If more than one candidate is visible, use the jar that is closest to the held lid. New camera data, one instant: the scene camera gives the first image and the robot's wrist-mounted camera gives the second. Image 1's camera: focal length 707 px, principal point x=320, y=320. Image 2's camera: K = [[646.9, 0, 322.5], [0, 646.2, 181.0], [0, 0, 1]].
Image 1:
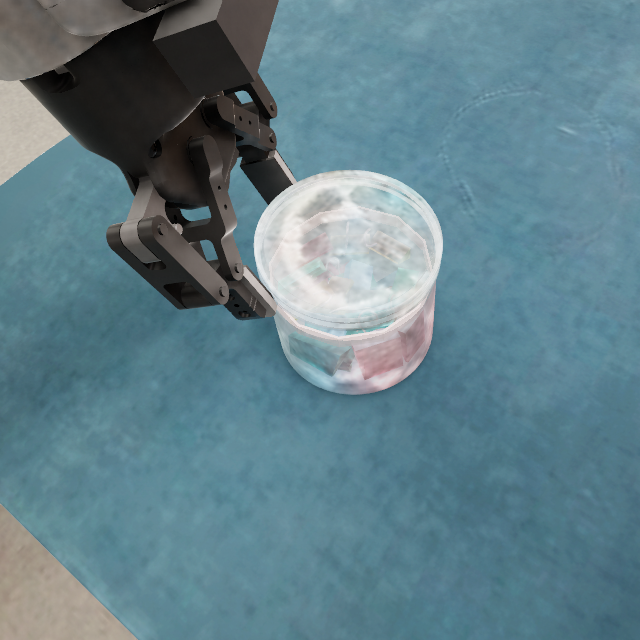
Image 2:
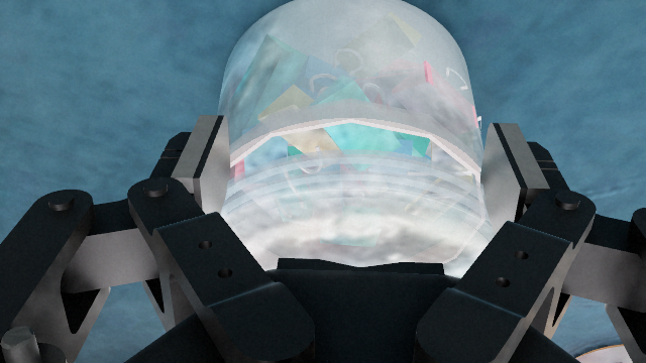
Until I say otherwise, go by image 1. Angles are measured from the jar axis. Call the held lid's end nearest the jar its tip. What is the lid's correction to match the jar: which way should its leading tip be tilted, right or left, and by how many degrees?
Right, 3.2 degrees

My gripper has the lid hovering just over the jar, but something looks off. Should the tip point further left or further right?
Further right.

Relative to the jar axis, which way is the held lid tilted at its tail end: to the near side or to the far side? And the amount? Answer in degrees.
Near side, 1.4 degrees

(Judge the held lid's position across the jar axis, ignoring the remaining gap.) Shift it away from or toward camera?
Toward

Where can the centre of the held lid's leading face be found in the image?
x=347, y=252

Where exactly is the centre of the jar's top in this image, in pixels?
x=349, y=268

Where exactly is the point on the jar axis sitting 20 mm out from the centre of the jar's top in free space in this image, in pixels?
x=347, y=246

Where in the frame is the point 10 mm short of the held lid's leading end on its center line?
x=347, y=241

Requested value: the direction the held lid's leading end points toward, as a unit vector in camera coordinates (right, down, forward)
[0.04, 0.53, 0.85]

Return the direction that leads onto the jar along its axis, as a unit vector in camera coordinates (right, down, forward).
[0.10, 0.55, 0.83]

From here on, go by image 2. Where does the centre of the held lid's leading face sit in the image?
x=351, y=248

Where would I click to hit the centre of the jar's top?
x=346, y=218

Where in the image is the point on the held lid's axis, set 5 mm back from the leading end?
x=351, y=261

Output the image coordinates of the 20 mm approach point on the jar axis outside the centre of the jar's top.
x=347, y=268

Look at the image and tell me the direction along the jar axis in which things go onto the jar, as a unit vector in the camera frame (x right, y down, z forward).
[0.01, -0.76, 0.65]

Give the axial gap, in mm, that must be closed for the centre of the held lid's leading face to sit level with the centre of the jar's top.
12.5 mm

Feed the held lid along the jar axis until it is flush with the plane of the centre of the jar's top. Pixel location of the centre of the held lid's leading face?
x=351, y=217

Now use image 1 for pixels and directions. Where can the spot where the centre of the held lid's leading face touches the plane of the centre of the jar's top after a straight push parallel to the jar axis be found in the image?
x=349, y=266

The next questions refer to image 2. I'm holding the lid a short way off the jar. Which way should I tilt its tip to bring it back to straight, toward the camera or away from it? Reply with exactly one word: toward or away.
away

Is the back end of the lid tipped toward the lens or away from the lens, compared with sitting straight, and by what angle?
Away from the lens, 3.4°

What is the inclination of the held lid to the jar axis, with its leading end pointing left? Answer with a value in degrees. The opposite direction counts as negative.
-0.8
